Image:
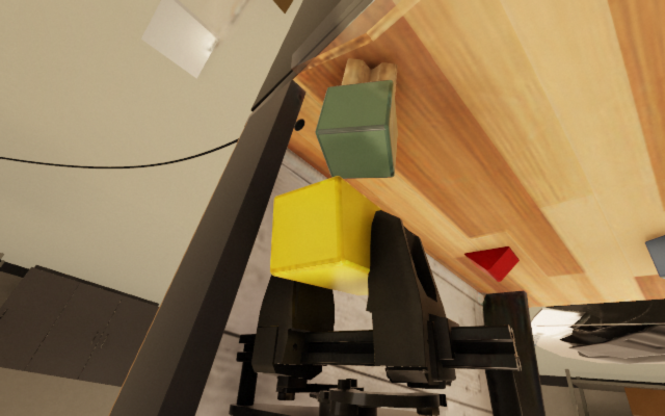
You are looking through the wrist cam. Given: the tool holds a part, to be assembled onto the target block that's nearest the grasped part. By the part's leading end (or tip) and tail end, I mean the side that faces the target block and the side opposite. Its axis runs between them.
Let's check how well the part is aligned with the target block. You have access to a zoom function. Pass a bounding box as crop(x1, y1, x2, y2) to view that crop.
crop(220, 30, 500, 310)
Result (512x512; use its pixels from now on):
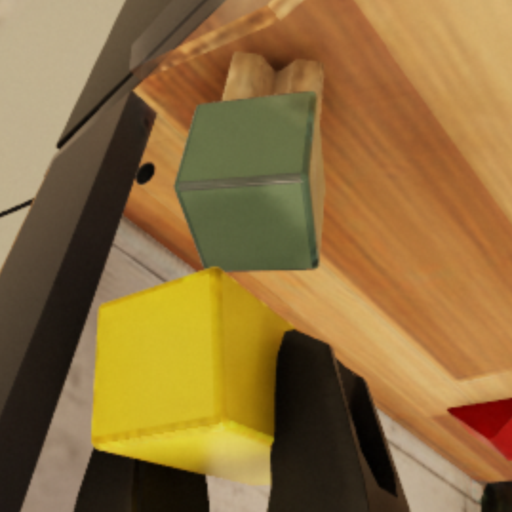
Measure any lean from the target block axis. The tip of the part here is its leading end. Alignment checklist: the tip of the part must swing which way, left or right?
right
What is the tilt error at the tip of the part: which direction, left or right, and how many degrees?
Left, 11°
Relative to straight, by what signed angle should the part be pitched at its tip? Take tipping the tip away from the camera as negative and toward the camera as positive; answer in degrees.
-9°
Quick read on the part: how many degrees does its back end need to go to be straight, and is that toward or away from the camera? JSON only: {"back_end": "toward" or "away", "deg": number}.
{"back_end": "toward", "deg": 9}
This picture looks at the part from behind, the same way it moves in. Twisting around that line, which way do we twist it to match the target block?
Clockwise.
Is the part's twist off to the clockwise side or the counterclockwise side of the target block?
counterclockwise
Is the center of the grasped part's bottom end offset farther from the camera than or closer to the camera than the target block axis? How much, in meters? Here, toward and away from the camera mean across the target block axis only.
Farther, 0.012 m
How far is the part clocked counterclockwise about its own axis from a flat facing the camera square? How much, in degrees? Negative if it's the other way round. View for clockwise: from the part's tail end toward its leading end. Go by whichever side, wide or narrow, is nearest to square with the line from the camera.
+29
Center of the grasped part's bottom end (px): (235, 335)
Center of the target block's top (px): (248, 231)
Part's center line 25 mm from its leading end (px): (239, 446)
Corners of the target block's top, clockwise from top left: (170, 185), (309, 177), (318, 272), (202, 274)
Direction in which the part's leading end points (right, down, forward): [-0.01, -0.91, 0.41]
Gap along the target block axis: 0.020 m
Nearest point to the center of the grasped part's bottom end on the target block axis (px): (236, 303)
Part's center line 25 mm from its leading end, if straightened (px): (218, 439)
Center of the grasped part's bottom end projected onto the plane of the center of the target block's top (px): (247, 266)
